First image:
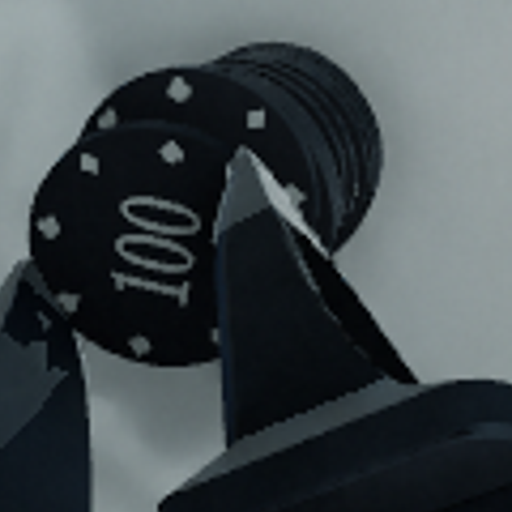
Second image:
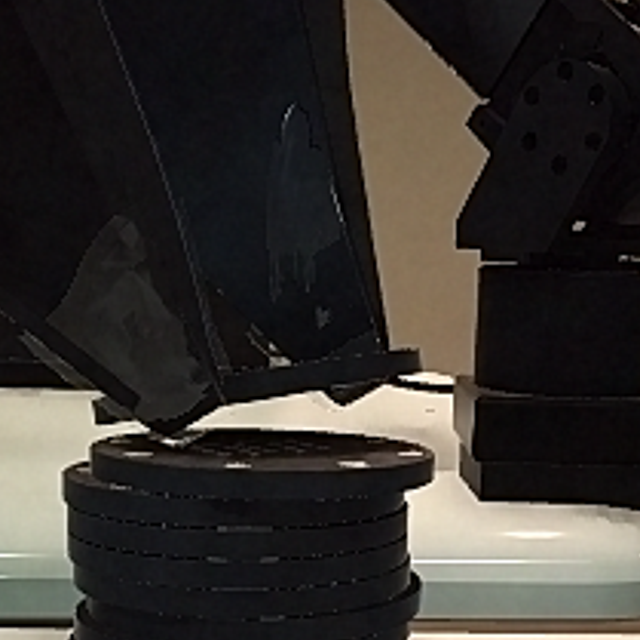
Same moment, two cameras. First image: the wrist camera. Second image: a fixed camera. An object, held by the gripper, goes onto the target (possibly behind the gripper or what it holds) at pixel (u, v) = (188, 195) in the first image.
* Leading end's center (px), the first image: (159, 242)
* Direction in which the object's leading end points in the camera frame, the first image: [0.19, -0.31, 0.93]
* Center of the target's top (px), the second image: (266, 446)
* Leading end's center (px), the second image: (263, 399)
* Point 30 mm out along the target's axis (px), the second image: (271, 176)
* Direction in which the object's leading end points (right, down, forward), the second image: [0.16, 0.98, 0.10]
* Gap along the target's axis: 4.9 mm
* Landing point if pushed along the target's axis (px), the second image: (262, 440)
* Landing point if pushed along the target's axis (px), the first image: (170, 232)
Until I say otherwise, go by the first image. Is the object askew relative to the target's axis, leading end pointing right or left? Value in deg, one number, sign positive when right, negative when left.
-7
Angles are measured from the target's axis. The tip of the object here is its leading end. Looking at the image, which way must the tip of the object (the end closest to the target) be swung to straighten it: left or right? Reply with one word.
right
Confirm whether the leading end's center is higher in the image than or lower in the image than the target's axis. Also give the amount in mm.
Lower, 5.9 mm
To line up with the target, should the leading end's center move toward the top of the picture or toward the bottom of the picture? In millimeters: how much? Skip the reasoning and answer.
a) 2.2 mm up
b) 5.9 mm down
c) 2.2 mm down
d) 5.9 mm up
d
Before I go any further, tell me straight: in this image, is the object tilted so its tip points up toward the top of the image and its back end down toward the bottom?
Yes
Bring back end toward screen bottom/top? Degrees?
Toward screen top, 10°
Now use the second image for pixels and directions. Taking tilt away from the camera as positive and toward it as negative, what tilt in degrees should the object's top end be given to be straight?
-5°
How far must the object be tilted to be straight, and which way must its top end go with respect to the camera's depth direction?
5 degrees, top end toward the camera
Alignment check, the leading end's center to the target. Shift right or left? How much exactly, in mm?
Right, 0.5 mm
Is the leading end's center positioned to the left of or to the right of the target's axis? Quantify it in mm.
Left, 0.5 mm
